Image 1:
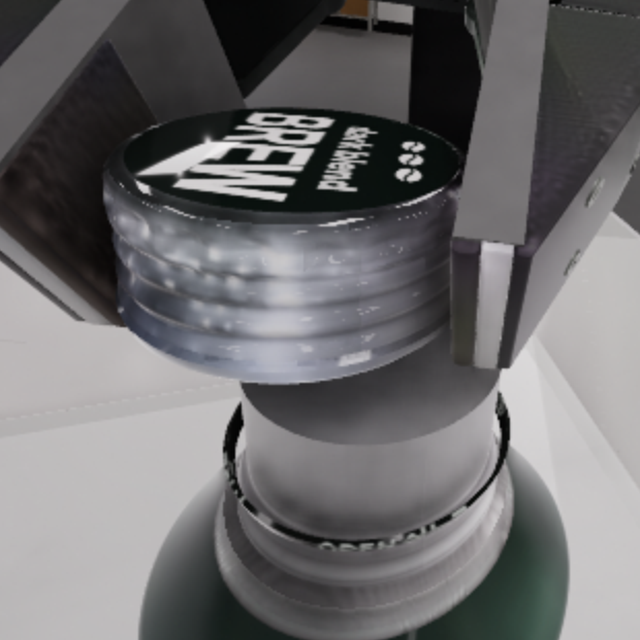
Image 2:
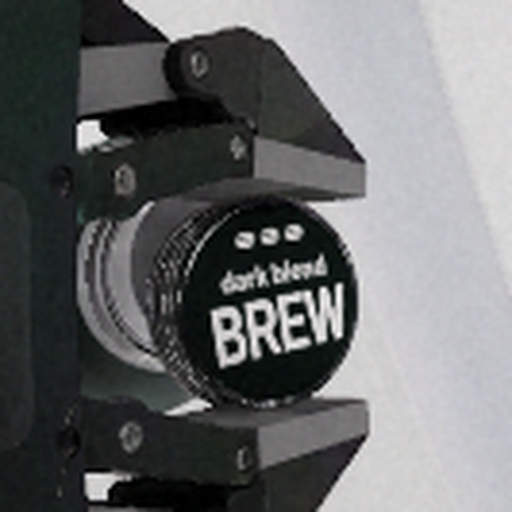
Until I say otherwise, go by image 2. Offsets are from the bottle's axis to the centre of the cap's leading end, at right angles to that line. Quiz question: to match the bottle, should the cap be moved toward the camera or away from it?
Toward it

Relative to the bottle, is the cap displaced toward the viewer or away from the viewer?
Away from the viewer

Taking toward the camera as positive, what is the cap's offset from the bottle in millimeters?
-1.2 mm

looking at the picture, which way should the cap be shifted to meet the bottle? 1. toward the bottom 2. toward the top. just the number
2

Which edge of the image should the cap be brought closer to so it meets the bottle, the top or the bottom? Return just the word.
top

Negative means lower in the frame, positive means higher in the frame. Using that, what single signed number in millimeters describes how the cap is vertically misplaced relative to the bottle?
-8.1 mm
